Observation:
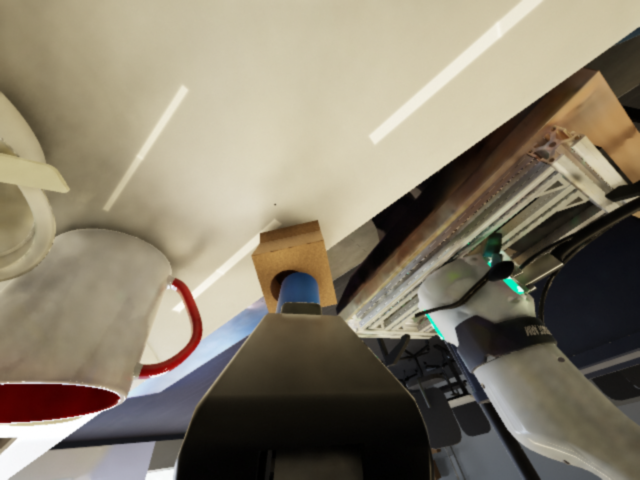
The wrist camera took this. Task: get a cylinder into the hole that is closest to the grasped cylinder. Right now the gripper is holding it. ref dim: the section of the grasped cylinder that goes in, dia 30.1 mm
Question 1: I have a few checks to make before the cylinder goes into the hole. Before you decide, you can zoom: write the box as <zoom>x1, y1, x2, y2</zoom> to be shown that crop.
<zoom>230, 240, 340, 350</zoom>
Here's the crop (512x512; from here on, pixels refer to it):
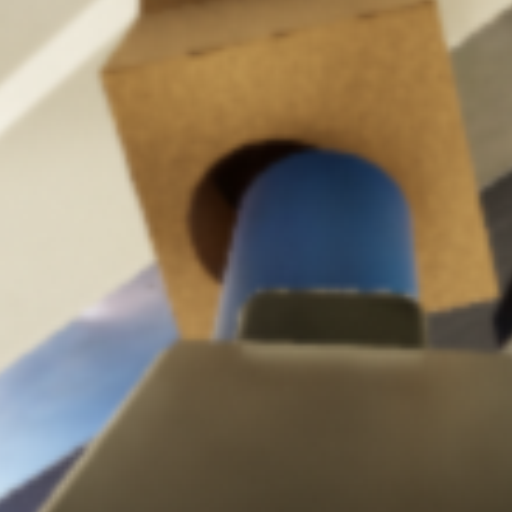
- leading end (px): (325, 227)
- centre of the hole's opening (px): (279, 224)
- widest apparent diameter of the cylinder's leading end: 174 px
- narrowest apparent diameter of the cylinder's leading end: 152 px
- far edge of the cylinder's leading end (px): (318, 302)
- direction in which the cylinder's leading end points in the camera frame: [-0.05, -0.32, 0.95]
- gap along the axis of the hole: 1.1 mm
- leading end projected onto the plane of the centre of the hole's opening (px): (325, 224)
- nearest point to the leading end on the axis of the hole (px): (279, 226)
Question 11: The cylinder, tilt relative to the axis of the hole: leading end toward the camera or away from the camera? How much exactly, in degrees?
toward, 4°
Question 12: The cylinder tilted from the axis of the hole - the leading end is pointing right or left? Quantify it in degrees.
right, 1°
